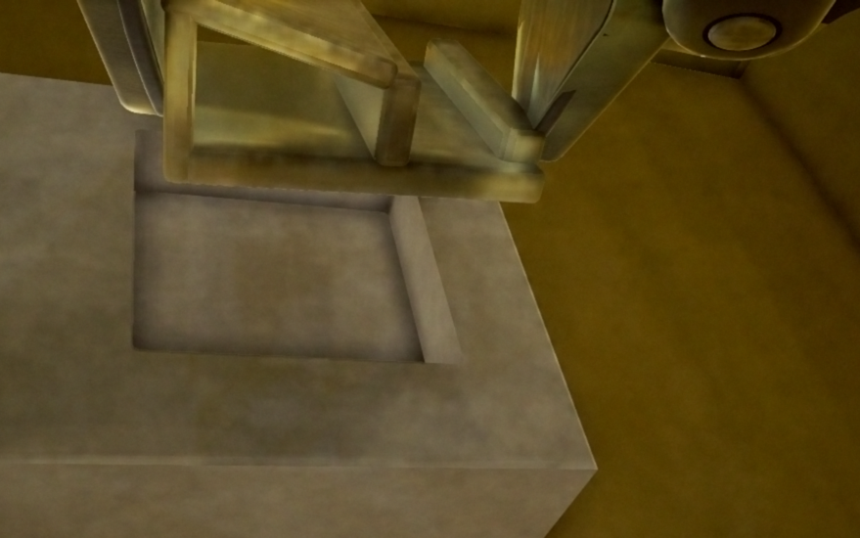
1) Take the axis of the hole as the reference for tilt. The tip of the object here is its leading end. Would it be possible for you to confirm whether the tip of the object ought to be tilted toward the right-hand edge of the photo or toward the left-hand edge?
It ought to be tilted toward the left-hand edge.

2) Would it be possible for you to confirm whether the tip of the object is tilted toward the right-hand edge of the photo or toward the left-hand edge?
It is tilted toward the right-hand edge.

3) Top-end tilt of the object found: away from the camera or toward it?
The top end is tilted 15° away from the camera.

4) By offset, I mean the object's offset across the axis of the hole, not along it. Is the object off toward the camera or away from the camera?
away from the camera

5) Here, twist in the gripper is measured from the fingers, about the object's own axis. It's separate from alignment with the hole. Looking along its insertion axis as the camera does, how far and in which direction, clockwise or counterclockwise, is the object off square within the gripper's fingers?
It's 10° counterclockwise off square in the fingers.

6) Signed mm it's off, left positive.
-1.9 mm

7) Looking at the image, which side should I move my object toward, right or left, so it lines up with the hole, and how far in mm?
Left, 1.9 mm

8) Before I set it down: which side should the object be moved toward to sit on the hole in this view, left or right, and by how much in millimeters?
Left, 1.9 millimeters
